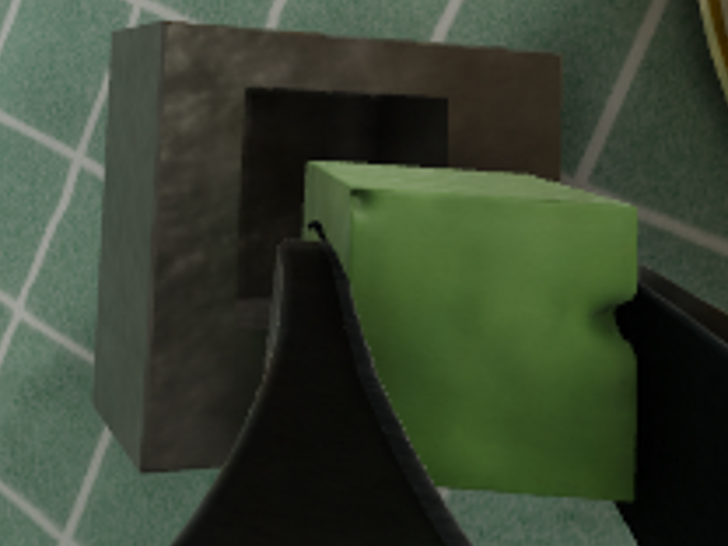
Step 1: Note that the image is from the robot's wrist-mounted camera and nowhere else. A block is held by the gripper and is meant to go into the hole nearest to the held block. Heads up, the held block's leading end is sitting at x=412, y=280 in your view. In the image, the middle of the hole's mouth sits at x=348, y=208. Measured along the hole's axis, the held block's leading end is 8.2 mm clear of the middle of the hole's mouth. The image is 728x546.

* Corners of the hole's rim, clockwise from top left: x=244, y=85, x=450, y=97, x=445, y=325, x=234, y=332
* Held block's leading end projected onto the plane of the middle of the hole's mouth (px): x=381, y=268

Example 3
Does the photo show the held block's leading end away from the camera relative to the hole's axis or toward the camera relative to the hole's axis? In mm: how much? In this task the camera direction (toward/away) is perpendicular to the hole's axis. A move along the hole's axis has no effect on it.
8.8 mm away

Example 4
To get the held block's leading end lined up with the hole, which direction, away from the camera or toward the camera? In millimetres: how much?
8.8 mm toward

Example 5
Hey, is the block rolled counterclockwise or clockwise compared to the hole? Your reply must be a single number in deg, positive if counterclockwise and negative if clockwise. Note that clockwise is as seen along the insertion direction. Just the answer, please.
0

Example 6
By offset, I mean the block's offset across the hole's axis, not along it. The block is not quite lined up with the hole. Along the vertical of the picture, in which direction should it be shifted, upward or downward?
Upward

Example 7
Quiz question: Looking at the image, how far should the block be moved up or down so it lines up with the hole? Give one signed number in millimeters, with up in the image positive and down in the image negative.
+7.5 mm

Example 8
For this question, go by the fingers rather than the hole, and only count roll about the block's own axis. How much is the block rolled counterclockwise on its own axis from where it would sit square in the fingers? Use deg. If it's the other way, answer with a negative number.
-1

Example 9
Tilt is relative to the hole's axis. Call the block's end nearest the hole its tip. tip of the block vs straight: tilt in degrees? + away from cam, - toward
+17°

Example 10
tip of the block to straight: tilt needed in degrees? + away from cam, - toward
-17°

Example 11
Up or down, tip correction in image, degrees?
Down 6°

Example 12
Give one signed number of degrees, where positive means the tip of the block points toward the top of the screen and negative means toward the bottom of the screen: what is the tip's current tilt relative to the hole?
6
